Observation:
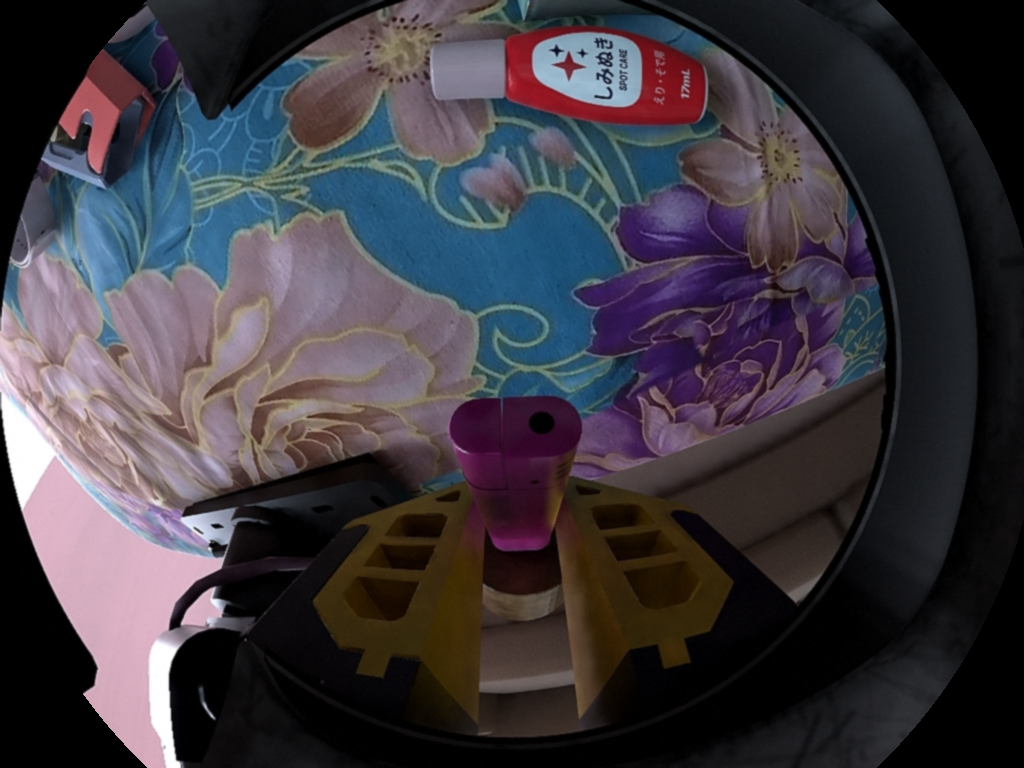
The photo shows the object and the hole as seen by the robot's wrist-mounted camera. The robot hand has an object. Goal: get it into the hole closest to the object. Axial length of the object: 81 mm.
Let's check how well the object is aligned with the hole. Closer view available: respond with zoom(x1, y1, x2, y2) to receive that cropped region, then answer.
zoom(370, 290, 640, 560)
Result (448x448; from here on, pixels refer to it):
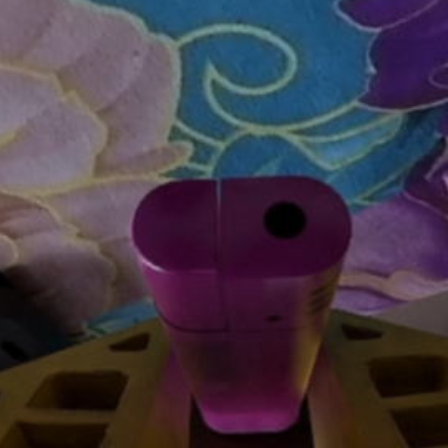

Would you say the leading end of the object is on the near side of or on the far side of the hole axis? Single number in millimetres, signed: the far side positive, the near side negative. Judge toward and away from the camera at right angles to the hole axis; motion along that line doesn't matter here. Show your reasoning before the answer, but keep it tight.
Leading end at (250, 409), hole at (250, 414)
Gap along the axis ≈ 3.0 mm
Pushed straight in, it lands at (250, 415)
Its miss has a component of 1.5 px to the near side
Scale that way ≈ 4.09 px/mm
Offset = 1.5 / 4.09 = 0.4 mm
Final answer: -0.4

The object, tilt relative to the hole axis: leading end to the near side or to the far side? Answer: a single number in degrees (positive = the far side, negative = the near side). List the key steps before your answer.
If it were straight, the object would be seen about 28° from end-on
It's seen about 12° from end-on
Its tail end leans 28 - 12 = 16° to the near side, so its leading end points to the far side
Final answer: 16
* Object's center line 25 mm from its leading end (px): (248, 380)
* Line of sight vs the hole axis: 27°
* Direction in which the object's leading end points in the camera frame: [0.03, 0.58, 0.81]
